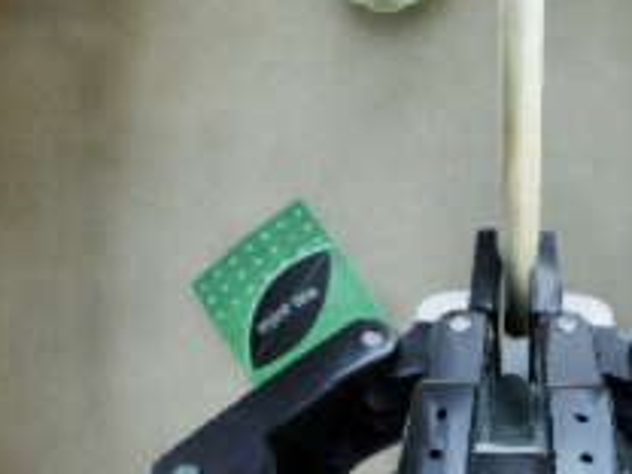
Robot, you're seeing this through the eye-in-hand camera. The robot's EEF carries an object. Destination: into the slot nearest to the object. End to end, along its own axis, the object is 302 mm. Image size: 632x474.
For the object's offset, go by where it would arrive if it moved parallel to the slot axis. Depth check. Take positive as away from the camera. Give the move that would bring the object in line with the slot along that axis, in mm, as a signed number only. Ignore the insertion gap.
-3.7
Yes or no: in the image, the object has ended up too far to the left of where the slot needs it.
No
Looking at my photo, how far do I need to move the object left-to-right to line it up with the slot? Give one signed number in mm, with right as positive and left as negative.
-2.6 mm
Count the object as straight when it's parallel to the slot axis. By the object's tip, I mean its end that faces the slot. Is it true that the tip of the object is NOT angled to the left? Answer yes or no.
no
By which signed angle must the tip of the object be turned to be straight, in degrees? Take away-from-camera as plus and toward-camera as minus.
+8°
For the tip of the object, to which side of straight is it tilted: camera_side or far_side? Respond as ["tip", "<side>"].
["tip", "camera_side"]
